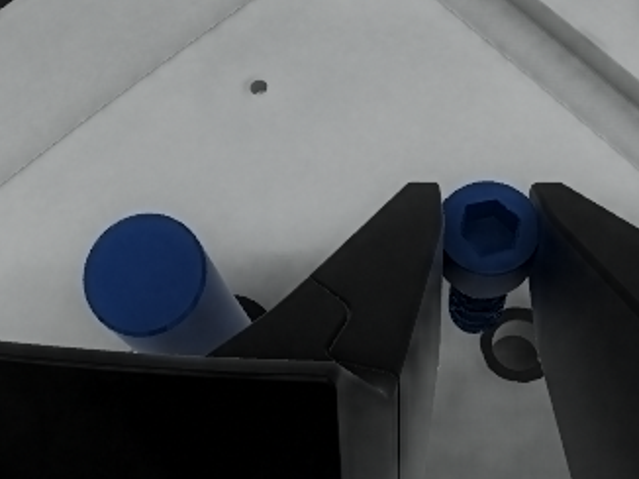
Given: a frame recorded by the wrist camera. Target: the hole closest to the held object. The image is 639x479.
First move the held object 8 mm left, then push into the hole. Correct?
Not yet. That move goes the wrong way. Swing the held object's rear end 3° to the near side, pivoting on its leading end. Shift the held object 8 mm right. Then guide it straight in.
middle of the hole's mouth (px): (518, 344)
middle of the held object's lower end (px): (475, 308)
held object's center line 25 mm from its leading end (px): (487, 237)
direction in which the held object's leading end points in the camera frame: [-0.02, 0.56, 0.83]
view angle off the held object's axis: 21°
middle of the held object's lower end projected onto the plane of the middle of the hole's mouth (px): (470, 332)
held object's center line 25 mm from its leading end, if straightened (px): (486, 246)
